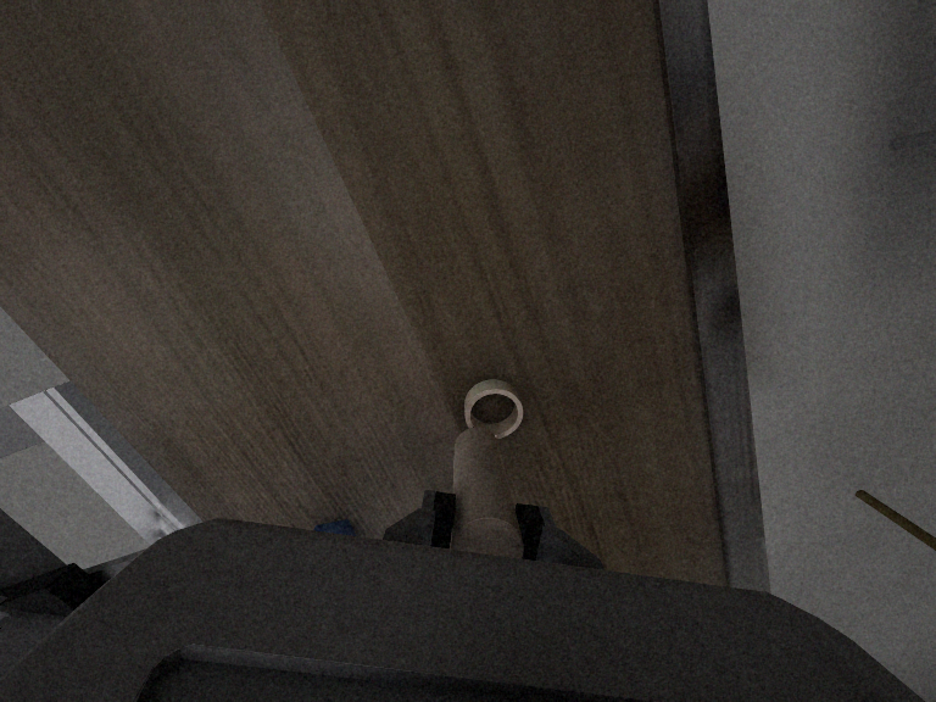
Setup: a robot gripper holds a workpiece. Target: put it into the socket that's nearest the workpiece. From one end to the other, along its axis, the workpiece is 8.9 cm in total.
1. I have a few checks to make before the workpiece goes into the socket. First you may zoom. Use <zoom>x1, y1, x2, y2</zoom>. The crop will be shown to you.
<zoom>290, 330, 620, 660</zoom>
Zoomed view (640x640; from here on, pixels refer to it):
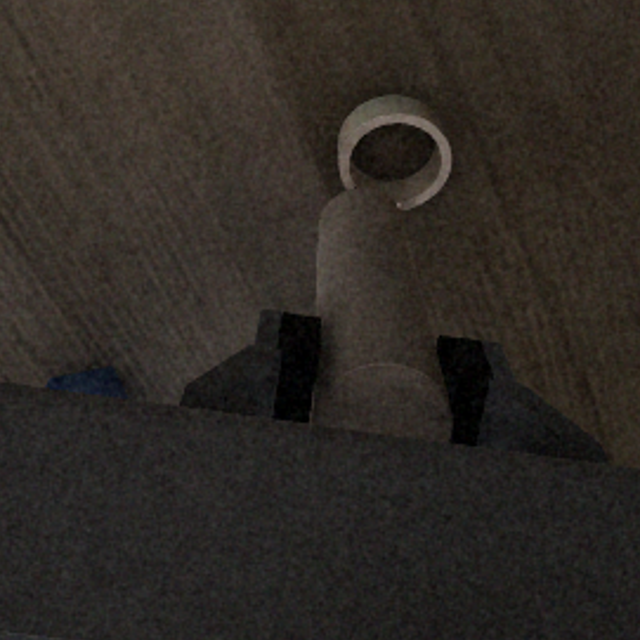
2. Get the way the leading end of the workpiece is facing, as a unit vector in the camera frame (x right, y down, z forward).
[-0.02, -0.19, 0.98]
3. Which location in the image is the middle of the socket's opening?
(395, 164)
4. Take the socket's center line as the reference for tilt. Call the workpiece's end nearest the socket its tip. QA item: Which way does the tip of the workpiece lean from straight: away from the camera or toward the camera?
The tip leans 11° away from the camera.
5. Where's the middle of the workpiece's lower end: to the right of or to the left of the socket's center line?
Left
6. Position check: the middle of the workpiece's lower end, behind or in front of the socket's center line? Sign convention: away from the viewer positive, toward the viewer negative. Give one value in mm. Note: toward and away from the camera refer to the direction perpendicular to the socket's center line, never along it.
14.8
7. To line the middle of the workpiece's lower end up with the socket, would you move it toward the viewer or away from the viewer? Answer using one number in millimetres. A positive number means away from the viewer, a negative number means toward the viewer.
-14.8
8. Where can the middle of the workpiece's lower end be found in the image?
(361, 226)
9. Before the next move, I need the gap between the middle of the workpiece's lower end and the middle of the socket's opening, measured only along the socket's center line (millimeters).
12.9 mm
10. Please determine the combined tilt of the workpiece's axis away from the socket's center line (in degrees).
11°
